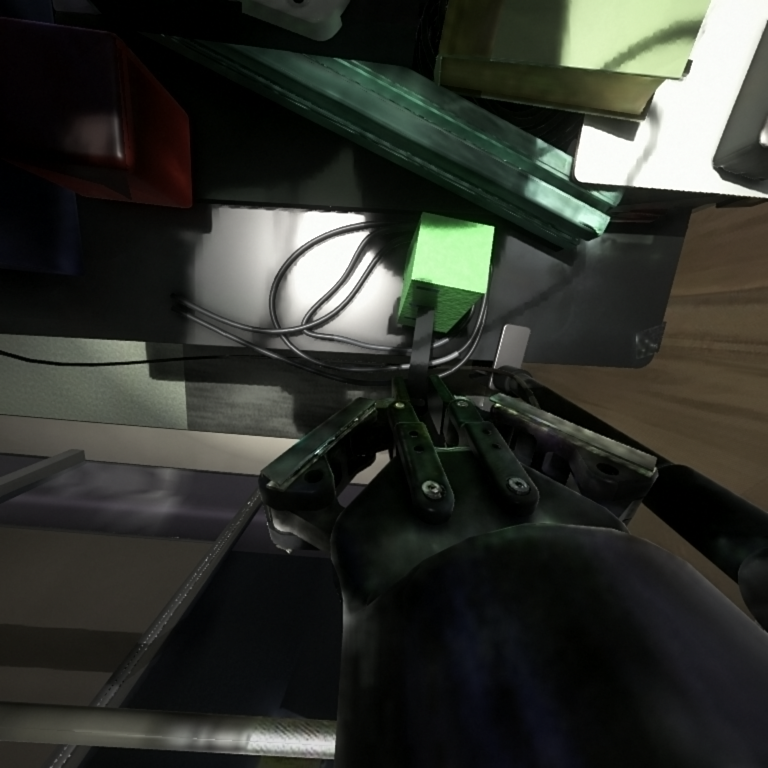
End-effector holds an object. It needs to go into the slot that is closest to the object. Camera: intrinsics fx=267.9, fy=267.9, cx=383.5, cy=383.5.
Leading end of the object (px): [426, 306]
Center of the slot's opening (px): [419, 306]
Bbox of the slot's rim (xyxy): [409, 303, 429, 308]
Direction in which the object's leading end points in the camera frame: [0.16, -0.95, 0.26]
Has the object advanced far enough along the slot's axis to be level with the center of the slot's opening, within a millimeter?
Yes
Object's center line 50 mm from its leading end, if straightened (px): [416, 372]
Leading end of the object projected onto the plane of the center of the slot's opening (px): [426, 305]
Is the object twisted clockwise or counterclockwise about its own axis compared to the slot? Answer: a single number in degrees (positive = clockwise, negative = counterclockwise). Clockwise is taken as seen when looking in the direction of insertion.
-9
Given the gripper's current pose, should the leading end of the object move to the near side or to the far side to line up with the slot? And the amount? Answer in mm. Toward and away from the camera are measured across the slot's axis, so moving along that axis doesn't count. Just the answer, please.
Far side, 2.0 mm
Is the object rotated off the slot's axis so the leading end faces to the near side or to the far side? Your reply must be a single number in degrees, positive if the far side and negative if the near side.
8
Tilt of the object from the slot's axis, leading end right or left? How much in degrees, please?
Left, 1 degree
